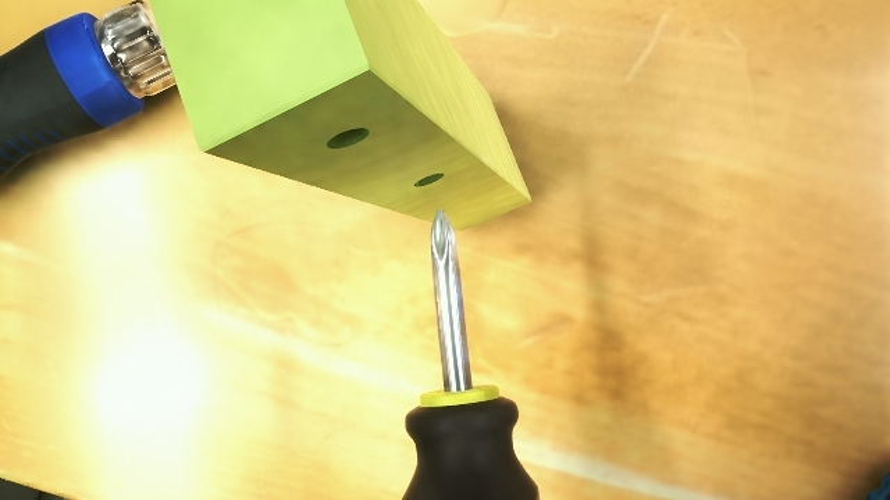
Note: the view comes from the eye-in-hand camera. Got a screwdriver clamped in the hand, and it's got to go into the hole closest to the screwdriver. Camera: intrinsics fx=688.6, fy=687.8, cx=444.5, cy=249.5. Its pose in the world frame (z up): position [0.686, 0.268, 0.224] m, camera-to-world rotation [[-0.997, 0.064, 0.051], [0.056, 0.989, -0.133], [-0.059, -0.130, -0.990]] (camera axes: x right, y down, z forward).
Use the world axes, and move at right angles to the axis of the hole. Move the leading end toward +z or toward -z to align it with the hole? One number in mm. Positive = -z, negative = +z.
-4.5
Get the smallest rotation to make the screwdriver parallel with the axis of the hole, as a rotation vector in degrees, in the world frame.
[0, 0, 15]
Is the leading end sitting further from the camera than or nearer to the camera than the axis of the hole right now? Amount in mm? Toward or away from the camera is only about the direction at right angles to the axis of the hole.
4.5 mm further
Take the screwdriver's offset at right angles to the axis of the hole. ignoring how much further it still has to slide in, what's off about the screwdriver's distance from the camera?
it's too far
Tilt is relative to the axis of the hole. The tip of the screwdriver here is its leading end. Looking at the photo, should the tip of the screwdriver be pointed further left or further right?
It should be pointed further left.
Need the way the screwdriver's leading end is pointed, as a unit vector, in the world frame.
[0.04, -1.00, -0.01]
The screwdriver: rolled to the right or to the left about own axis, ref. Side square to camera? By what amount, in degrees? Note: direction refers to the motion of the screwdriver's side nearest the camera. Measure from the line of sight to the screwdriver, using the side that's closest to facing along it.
19° left
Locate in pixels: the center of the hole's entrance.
(429, 180)
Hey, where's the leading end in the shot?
(440, 210)
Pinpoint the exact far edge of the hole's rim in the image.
(430, 183)
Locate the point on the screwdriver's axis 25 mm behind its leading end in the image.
(451, 324)
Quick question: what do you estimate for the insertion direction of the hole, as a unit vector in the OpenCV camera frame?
[-0.35, -0.92, 0.14]
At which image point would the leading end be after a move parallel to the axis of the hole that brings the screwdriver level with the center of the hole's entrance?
(430, 184)
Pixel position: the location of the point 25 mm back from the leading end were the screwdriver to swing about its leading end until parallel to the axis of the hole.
(481, 317)
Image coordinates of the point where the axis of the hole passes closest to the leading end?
(439, 206)
